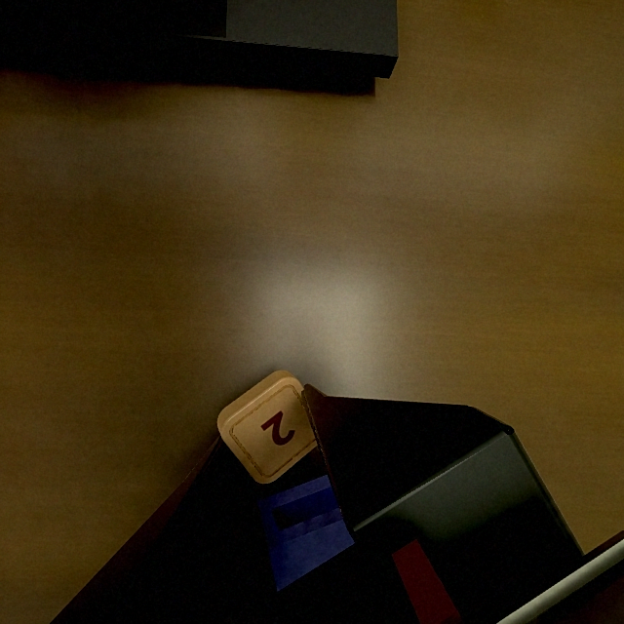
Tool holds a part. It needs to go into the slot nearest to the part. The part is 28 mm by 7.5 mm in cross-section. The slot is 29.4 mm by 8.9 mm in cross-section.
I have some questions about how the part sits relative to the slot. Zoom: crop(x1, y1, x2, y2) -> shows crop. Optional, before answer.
crop(170, 310, 400, 540)
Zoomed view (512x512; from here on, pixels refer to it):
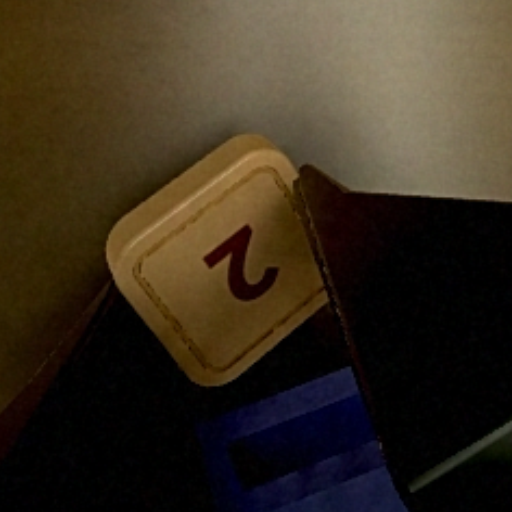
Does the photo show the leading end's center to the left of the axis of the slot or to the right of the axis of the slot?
Left
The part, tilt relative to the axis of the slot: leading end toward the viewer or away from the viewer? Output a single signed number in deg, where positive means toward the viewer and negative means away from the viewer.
-1
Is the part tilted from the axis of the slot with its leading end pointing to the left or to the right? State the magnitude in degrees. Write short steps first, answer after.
Leading end at [278, 323]
20 mm back along its center line: [211, 228]
If it were straight, that would be at [242, 211]
The difference has a component of 34.5 px to the left
At about 7.2 px/mm, that's 34.5 / 7.2 = 4.8 mm
Its rear end leans asin(4.8 / 20) = 14° that way, so its leading end points to the right
Answer: Right, 14 degrees
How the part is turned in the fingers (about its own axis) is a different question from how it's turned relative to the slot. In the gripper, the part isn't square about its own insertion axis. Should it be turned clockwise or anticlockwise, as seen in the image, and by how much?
clockwise, 13°
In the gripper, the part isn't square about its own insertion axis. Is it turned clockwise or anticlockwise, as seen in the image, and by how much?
anticlockwise, 13°
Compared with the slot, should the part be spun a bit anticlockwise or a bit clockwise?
clockwise
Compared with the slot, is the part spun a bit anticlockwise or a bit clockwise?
anticlockwise
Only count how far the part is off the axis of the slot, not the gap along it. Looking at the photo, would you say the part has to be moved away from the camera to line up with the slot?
No
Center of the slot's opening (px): [326, 431]
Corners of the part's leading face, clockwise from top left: [203, 365], [331, 259], [353, 282], [218, 395]
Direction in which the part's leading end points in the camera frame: [0.45, 0.82, 0.35]
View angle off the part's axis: 52 degrees
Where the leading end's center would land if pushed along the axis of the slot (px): [301, 395]
